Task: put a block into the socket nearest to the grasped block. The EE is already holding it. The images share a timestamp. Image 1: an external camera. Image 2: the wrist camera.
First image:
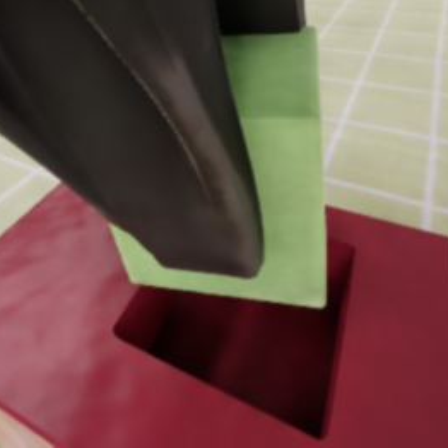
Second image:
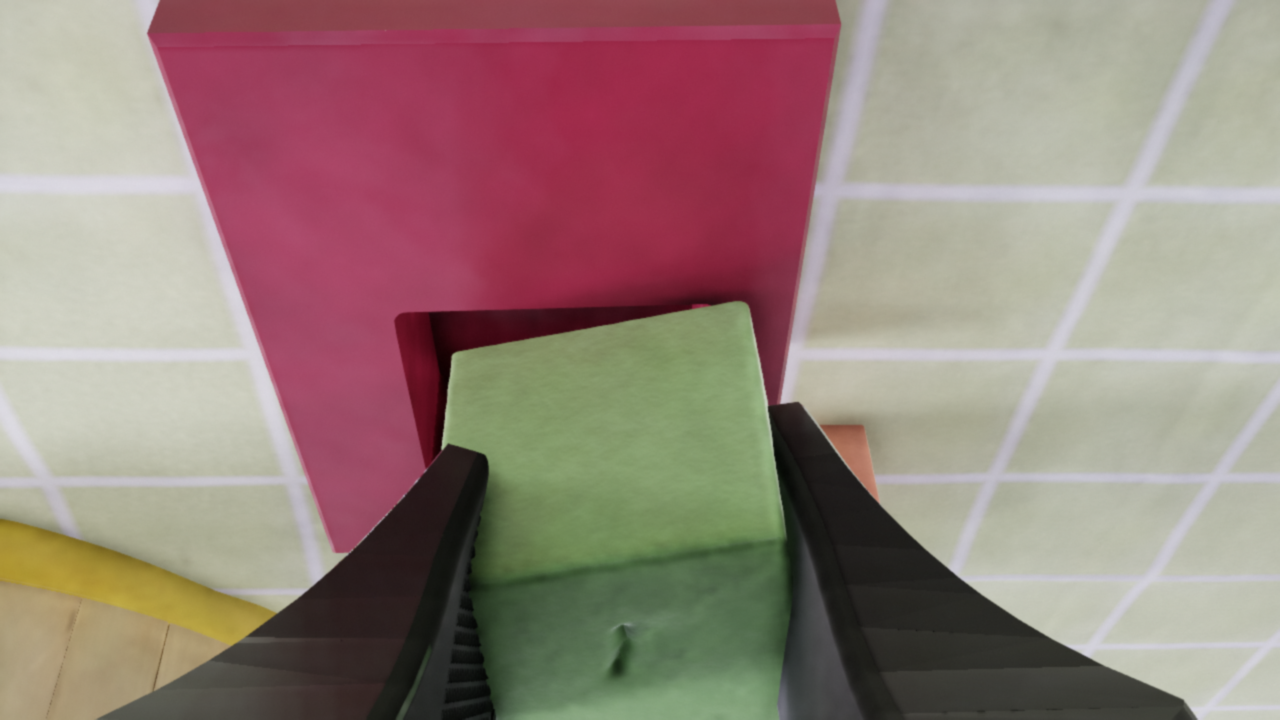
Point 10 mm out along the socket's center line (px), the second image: [559, 467]
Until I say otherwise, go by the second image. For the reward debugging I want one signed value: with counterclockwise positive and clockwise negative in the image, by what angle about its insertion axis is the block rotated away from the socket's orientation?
12°
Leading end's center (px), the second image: [627, 424]
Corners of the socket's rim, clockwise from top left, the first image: [198, 198], [361, 245], [325, 443], [106, 333]
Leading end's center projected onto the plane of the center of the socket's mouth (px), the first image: [234, 245]
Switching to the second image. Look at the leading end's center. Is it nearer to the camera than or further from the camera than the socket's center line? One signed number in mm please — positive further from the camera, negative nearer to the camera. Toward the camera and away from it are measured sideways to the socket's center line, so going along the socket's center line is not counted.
-5.5
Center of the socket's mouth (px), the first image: [244, 286]
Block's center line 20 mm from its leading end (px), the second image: [630, 556]
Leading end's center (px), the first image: [234, 221]
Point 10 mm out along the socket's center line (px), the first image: [244, 251]
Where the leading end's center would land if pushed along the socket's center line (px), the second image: [625, 377]
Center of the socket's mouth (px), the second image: [559, 405]
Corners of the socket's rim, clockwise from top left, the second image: [390, 310], [713, 304], [698, 483], [430, 489]
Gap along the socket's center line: 7.5 mm
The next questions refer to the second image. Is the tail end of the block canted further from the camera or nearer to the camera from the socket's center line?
Nearer
